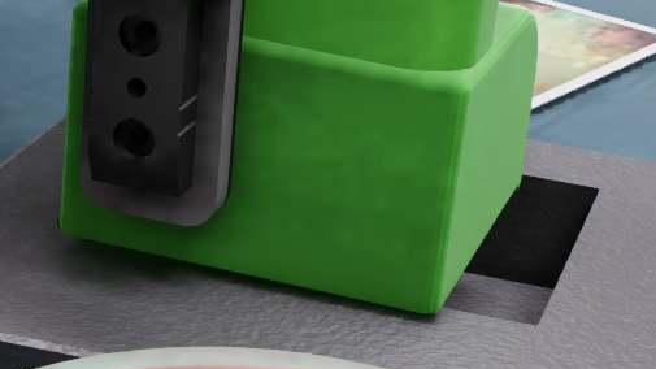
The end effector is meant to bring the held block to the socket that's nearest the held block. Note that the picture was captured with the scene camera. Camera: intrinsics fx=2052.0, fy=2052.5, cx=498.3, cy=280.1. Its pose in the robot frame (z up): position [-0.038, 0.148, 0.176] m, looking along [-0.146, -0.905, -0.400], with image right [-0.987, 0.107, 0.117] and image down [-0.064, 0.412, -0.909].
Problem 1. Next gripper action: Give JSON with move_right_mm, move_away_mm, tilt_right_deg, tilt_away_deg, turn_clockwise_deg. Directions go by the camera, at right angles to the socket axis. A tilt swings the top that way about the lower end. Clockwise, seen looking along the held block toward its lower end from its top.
{"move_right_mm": 14.7, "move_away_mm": 3.8, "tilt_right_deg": -1, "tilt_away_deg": -1, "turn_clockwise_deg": -1}

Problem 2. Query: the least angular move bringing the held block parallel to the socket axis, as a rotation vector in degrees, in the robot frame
[-1, 1, 0]

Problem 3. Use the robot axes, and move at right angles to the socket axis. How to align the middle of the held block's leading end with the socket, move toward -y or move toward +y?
-y

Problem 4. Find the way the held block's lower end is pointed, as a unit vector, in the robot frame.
[0.02, 0.01, -1.00]

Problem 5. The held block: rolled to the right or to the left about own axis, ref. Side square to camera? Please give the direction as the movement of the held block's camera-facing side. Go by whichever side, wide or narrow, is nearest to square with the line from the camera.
Left

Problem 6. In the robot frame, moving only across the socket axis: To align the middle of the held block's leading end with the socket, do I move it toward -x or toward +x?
-x
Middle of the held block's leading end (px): (303, 209)
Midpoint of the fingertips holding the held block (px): (230, 134)
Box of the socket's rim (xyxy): [145, 127, 600, 325]
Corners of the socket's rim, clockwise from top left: (265, 127), (600, 188), (537, 325), (145, 250)
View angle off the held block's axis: 68 degrees
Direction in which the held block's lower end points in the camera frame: [-0.14, 0.91, 0.39]
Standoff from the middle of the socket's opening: 0.002 m
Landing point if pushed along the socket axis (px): (302, 217)
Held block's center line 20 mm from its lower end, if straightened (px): (312, 98)
